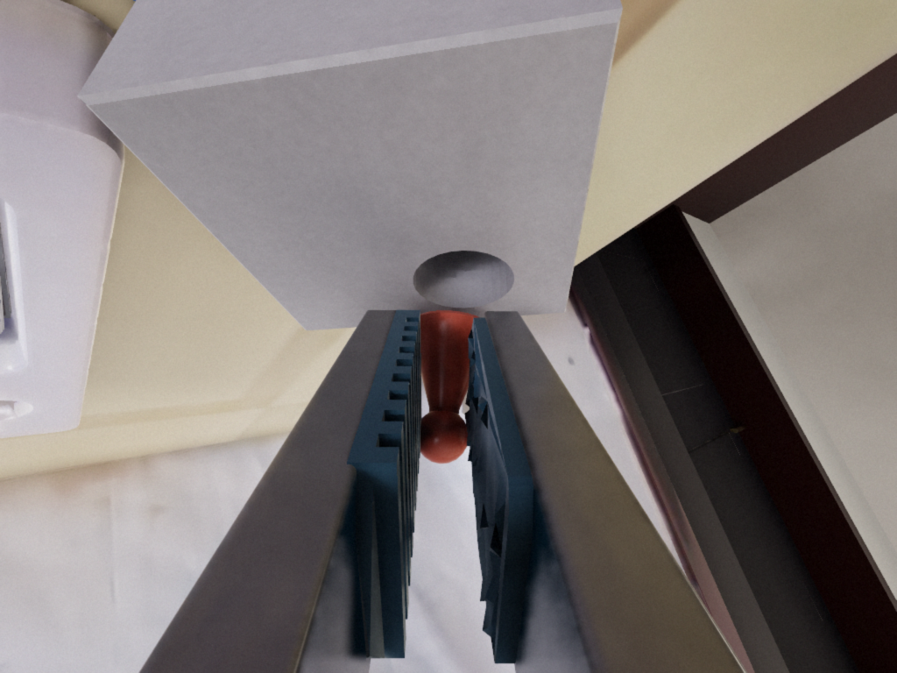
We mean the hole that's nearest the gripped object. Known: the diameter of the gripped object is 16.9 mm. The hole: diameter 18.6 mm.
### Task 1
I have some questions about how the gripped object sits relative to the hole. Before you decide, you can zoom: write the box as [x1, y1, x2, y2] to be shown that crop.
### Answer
[310, 230, 640, 560]
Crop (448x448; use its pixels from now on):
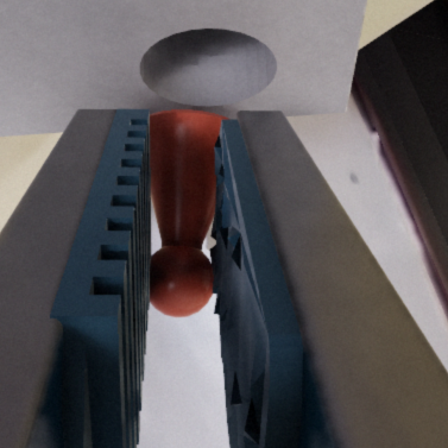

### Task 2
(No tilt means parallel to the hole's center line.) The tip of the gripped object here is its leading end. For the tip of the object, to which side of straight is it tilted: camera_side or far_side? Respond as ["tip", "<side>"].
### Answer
["tip", "camera_side"]

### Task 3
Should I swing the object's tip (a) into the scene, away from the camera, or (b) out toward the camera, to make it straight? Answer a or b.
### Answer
a

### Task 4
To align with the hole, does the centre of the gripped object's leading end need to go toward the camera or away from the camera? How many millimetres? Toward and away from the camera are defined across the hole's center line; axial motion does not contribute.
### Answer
Toward, 9 mm

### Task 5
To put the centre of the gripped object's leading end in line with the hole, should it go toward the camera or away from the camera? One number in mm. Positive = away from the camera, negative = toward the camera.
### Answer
-9
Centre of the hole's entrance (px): (208, 71)
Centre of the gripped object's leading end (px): (190, 132)
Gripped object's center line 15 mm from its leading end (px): (182, 232)
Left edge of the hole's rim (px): (139, 72)
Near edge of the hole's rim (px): (208, 28)
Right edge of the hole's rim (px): (276, 70)
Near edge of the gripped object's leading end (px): (189, 107)
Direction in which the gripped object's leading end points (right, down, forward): [0.08, -0.93, 0.36]
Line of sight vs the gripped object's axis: 67.5°
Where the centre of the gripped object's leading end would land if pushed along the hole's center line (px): (190, 105)
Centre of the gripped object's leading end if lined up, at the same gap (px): (208, 99)
